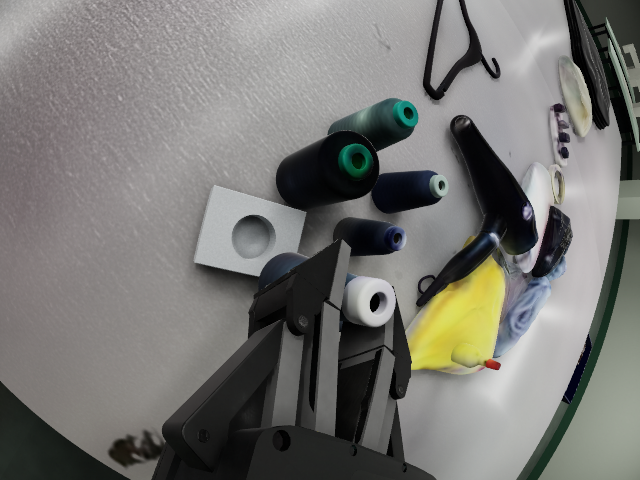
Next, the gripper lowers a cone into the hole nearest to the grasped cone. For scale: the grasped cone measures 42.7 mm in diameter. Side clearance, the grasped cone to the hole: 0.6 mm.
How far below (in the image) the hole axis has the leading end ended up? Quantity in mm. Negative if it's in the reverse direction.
+28.3
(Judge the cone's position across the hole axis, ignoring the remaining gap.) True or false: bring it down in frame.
False
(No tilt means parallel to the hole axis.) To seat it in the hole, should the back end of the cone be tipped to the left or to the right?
left
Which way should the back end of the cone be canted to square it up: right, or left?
It should be canted left.
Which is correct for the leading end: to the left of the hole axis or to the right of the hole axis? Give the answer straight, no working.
Left
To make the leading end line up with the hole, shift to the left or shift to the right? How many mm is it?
3.2 mm right
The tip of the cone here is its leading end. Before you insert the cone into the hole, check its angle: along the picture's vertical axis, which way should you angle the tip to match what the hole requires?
Up
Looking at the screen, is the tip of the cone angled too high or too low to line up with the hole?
Too low
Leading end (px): (288, 285)
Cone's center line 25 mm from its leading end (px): (305, 288)
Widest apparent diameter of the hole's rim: 46 px
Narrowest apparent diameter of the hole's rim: 44 px
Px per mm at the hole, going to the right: 1.0
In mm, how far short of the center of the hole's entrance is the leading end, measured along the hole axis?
Unclear when looking along the axis: roughly 79 to 110 mm. A look from the side would settle it.
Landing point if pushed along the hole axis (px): (251, 267)
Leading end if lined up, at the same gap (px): (292, 241)
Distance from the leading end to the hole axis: 28.5 mm
